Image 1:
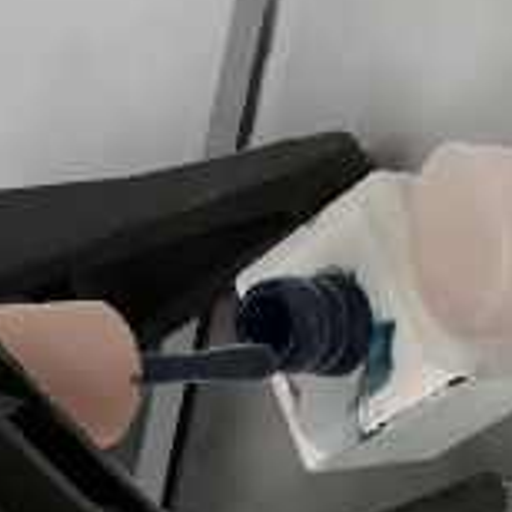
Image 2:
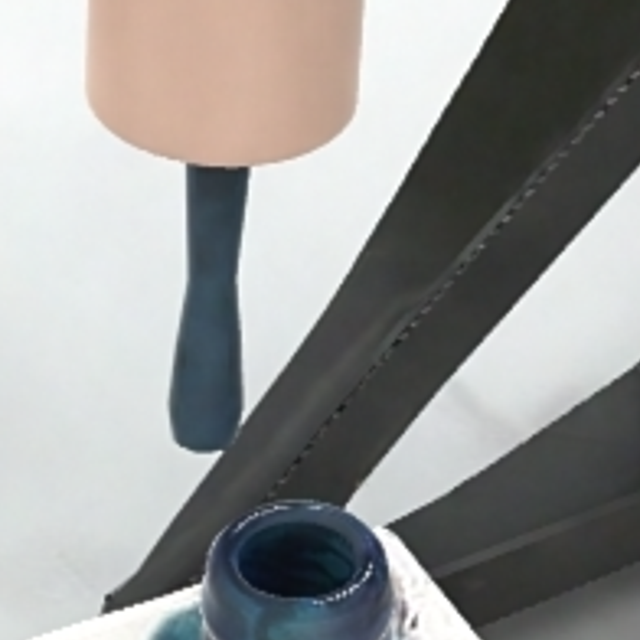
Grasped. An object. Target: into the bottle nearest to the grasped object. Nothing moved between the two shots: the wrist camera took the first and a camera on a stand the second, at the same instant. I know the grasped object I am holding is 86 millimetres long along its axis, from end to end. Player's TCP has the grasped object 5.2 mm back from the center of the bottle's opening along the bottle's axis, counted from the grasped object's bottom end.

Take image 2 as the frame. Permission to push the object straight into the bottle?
No. Tilt the object's tail end 4° left, pivoting on its leading end. Shift the object 5.9 mm right and 4.5 mm towards the camera. Then slide it straight in.
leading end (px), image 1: (271, 362)
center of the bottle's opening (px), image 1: (264, 325)
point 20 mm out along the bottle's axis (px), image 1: (140, 327)
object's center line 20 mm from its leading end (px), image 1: (134, 371)
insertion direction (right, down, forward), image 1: [0.72, -0.07, 0.69]
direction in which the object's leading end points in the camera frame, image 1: [0.76, -0.09, 0.65]
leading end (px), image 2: (203, 445)
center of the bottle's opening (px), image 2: (297, 552)
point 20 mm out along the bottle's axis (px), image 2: (298, 292)
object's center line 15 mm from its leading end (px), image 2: (213, 245)
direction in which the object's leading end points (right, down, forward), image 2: [-0.06, 0.80, 0.60]
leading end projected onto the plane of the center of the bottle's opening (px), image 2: (205, 507)
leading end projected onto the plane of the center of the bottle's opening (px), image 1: (301, 360)
